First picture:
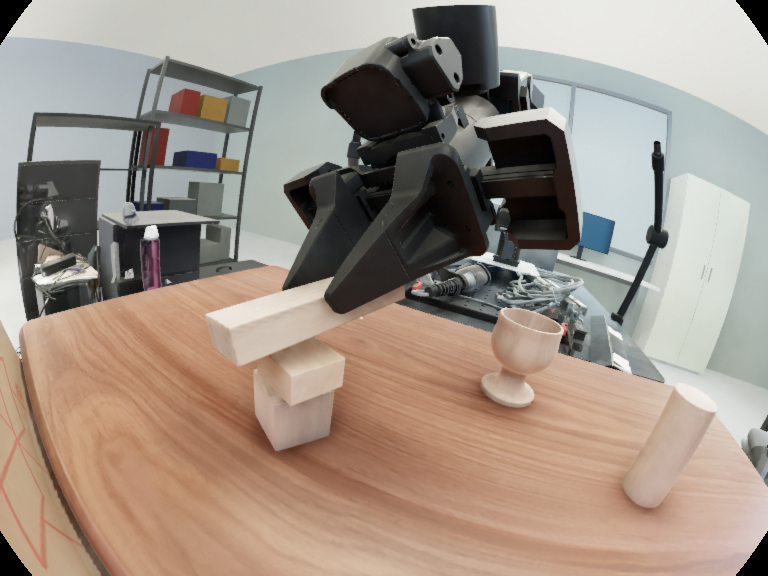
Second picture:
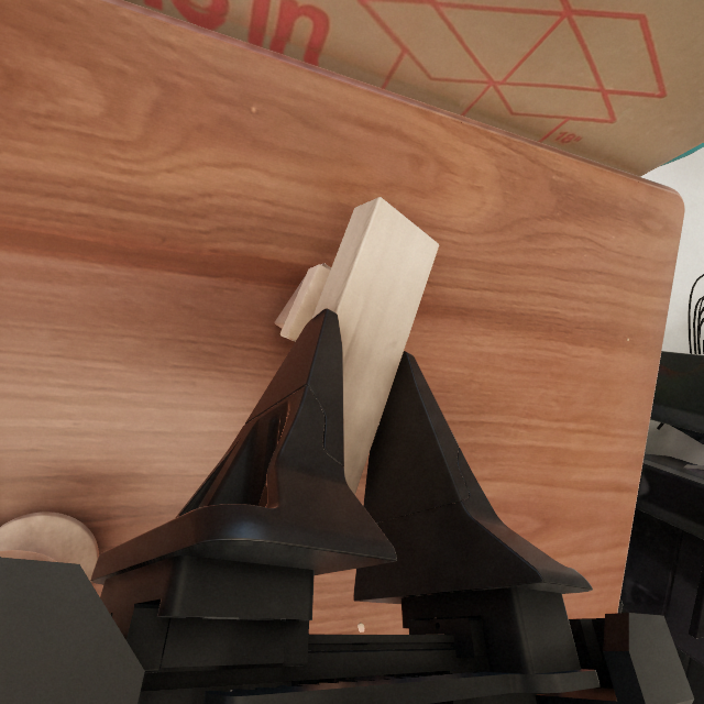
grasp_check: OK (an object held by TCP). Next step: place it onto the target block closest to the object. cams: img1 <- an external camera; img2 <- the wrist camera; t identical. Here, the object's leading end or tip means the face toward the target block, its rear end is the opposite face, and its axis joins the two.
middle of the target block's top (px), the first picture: (300, 350)
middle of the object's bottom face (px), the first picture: (317, 321)
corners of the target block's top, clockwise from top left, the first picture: (255, 342), (308, 331), (347, 358), (290, 376)
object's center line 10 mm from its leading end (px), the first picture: (313, 299)
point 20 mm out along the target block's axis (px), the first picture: (303, 307)
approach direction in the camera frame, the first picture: [-0.17, 0.95, 0.27]
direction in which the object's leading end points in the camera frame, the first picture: [0.10, 0.97, 0.23]
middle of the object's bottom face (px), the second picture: (342, 346)
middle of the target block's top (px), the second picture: (338, 317)
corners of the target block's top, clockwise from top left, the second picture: (319, 262), (388, 299), (357, 369), (285, 337)
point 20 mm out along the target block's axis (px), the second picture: (356, 318)
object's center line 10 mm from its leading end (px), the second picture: (359, 347)
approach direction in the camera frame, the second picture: [-0.32, -0.09, 0.94]
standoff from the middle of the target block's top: 11.4 mm
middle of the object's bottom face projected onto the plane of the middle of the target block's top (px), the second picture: (332, 343)
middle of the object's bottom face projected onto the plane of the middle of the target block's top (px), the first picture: (315, 344)
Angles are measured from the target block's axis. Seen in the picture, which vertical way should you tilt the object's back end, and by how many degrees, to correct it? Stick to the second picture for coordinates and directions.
Down, 4°
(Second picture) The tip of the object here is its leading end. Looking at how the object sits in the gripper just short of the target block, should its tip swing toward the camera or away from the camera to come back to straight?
Its tip should swing 15° away from the camera.
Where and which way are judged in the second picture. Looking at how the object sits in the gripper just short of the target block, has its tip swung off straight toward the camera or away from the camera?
Its tip has swung 15° toward the camera.
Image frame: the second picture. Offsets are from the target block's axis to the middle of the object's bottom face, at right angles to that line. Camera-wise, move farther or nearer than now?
Farther
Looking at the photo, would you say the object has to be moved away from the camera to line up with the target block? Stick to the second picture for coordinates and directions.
Yes
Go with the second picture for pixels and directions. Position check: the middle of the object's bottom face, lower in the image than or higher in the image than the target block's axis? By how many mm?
lower, 9.7 mm
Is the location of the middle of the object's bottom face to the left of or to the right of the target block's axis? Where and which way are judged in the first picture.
right
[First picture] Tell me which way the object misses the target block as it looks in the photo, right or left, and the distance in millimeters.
Right, 6.4 millimeters
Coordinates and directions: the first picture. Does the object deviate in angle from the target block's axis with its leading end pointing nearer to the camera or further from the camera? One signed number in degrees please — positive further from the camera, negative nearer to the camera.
-6
